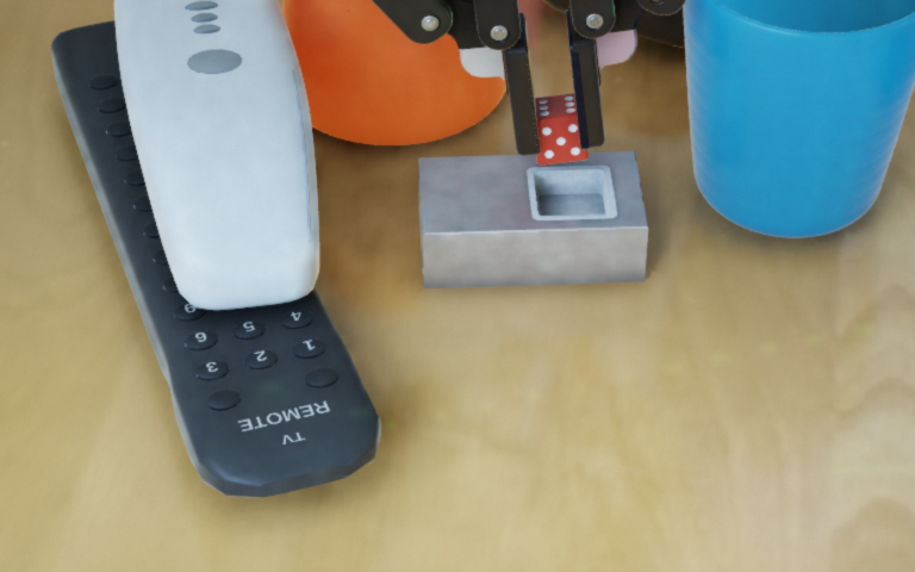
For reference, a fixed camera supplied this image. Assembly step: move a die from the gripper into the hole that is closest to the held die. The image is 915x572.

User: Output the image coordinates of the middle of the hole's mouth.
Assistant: (571,192)

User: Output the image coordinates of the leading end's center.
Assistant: (561,151)

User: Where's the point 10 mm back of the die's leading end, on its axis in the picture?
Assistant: (558,122)

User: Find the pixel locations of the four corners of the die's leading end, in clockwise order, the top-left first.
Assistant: (534,142), (585,136), (589,161), (537,167)

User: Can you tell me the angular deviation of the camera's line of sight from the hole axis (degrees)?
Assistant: 51

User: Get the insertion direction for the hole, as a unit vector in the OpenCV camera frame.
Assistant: [0.00, 0.75, 0.66]

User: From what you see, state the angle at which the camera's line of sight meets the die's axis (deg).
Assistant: 61

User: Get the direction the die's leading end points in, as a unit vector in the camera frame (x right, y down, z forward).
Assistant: [0.12, 0.84, 0.52]

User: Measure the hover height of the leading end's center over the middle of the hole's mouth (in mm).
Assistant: 10.1

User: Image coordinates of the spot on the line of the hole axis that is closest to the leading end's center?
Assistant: (572,165)

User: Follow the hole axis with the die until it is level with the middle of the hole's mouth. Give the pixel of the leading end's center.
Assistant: (560,178)

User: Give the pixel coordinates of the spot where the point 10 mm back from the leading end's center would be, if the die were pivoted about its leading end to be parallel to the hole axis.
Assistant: (562,124)

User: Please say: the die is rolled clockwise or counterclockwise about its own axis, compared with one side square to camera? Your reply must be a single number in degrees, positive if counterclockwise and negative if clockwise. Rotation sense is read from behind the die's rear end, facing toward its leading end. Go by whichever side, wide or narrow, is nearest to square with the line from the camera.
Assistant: 1

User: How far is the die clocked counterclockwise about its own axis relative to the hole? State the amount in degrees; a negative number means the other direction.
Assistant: -1

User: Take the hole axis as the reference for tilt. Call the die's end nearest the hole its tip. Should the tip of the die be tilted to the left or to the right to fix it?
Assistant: The tip should be tilted to the left.

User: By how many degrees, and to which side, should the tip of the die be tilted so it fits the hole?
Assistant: 7° to the left

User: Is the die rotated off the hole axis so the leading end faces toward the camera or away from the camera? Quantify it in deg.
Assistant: 9 degrees toward

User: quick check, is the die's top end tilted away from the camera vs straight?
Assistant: yes

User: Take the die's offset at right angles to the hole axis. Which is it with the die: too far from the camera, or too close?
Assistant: Too far from the camera, 6.4 mm.

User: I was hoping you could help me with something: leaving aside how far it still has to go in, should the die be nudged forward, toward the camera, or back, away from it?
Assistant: forward
